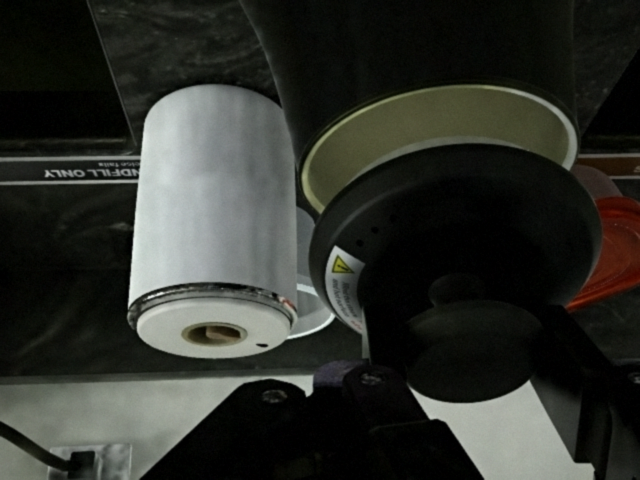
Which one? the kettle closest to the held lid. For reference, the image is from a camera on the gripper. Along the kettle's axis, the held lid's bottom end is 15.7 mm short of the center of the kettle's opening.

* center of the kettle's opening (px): (436, 175)
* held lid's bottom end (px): (446, 230)
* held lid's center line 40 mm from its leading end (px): (466, 344)
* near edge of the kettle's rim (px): (423, 92)
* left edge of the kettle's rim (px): (310, 196)
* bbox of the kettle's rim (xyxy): [308, 89, 569, 235]
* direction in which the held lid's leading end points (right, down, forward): [0.01, -0.72, 0.70]
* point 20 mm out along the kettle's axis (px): (445, 235)
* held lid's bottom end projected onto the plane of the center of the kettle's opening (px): (439, 185)
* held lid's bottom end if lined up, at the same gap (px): (443, 221)
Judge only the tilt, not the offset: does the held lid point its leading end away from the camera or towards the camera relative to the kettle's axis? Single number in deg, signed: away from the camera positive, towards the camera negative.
16
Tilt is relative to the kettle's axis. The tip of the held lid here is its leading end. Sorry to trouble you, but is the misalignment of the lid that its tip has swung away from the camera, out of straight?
Yes
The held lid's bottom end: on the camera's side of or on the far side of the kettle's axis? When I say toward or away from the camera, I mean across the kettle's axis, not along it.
far side
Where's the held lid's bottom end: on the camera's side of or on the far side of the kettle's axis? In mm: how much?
far side, 6 mm
